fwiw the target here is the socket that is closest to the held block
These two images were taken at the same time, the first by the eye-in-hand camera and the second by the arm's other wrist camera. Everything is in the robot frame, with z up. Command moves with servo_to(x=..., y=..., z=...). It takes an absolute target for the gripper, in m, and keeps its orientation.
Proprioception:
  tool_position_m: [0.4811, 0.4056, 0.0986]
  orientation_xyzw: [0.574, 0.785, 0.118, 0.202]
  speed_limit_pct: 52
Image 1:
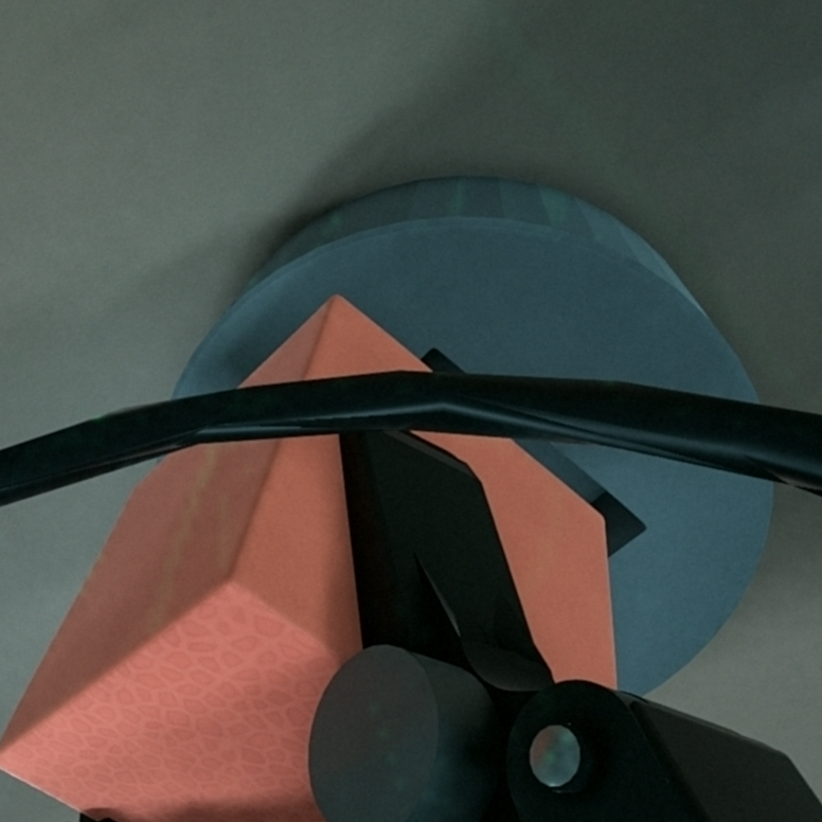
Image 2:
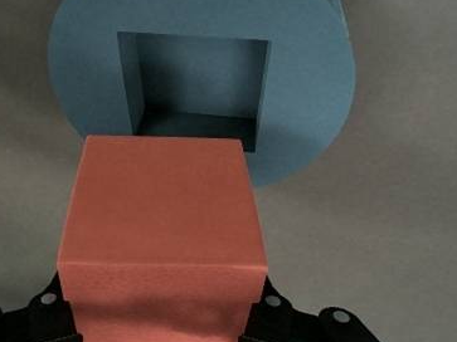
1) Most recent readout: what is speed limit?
52%

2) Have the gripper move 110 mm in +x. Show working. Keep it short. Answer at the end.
Now at [0.4811, 0.4056, 0.0986]
Move by [0.1100, 0.0000, 0.0000]
x: 0.4811 + 0.1100 = 0.5911
y: 0.4056 + 0.0000 = 0.4056
z: 0.0986 + 0.0000 = 0.0986
Final answer: servo_to(x=0.5911, y=0.4056, z=0.0986)

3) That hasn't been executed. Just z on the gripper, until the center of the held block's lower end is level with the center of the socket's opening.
servo_to(x=0.4811, y=0.4056, z=0.0663)
